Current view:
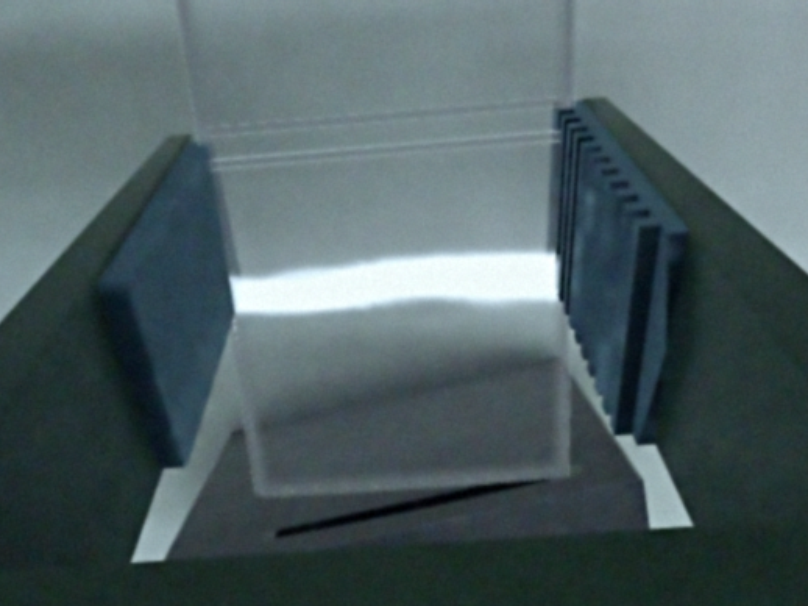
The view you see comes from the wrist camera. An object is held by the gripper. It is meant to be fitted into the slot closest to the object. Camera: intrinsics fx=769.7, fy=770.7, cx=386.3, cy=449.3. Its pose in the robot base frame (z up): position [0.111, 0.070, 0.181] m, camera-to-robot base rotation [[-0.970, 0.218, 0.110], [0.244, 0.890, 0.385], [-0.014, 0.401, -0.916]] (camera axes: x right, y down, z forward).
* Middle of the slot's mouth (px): (418, 504)
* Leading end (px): (411, 487)
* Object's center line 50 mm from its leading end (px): (386, 162)
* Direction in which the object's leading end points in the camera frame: [0.08, 0.91, 0.42]
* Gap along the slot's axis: 0.0068 m
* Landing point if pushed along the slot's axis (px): (420, 522)
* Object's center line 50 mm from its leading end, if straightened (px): (327, 172)
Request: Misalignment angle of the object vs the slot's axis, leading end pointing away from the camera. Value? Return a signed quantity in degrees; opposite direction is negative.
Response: 2
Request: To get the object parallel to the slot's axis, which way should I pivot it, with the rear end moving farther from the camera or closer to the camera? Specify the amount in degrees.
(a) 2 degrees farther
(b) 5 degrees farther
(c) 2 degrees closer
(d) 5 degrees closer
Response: a
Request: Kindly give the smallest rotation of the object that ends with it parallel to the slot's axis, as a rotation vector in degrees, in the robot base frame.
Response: [1, 0, 10]
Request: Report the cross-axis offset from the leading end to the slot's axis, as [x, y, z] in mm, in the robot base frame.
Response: [0.1, 0.0, -6.7]
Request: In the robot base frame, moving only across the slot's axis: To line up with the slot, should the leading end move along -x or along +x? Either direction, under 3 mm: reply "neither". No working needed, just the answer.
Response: neither
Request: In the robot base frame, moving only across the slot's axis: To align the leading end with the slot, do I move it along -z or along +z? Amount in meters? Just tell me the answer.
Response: -z, 0.0067 m
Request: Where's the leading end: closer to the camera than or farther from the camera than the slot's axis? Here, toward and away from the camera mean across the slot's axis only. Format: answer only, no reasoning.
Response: Closer
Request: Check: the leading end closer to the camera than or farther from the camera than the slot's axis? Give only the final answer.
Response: Closer
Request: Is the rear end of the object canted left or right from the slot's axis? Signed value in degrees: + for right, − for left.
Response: 9
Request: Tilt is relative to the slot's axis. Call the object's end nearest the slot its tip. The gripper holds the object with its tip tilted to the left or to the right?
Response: The tip is tilted to the left.
